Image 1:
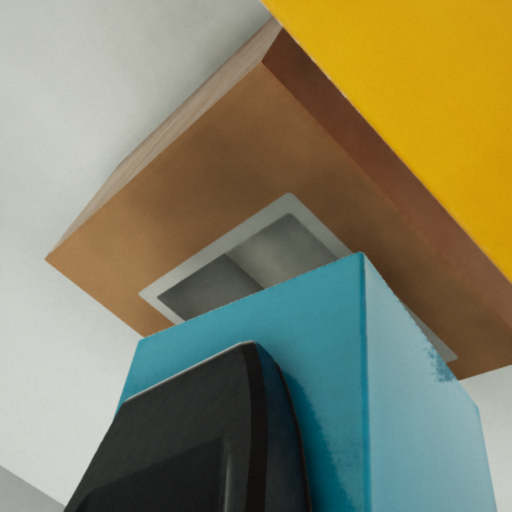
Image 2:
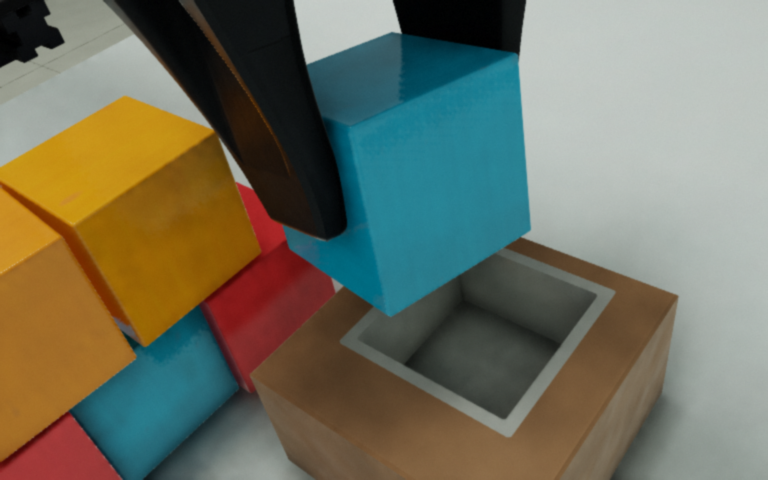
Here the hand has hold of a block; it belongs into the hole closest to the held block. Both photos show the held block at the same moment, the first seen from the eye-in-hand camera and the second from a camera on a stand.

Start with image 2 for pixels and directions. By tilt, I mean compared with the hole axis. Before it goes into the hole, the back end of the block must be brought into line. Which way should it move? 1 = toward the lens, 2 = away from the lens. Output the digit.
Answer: 1
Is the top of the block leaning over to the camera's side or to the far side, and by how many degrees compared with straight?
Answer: To the far side, 10 degrees.
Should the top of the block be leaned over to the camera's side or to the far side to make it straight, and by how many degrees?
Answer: To the camera's side, 10 degrees.
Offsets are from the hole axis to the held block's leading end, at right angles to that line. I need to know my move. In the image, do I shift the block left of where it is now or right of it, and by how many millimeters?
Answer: Right of it, 13.3 mm
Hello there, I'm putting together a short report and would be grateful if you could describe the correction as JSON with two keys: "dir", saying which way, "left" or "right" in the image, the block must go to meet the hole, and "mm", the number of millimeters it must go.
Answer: {"dir": "right", "mm": 13.3}
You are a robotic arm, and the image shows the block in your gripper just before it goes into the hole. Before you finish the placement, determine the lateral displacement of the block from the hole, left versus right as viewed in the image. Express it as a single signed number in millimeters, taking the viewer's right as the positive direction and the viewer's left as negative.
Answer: -13.3 mm
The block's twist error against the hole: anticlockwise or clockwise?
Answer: The twist error is clockwise.
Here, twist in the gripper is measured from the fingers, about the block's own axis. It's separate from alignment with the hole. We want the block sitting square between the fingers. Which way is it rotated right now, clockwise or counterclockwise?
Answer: Right now it's rotated clockwise, by 2°.
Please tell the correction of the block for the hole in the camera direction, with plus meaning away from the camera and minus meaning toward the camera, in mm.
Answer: -7.6 mm
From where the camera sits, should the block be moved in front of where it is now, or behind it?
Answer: in front
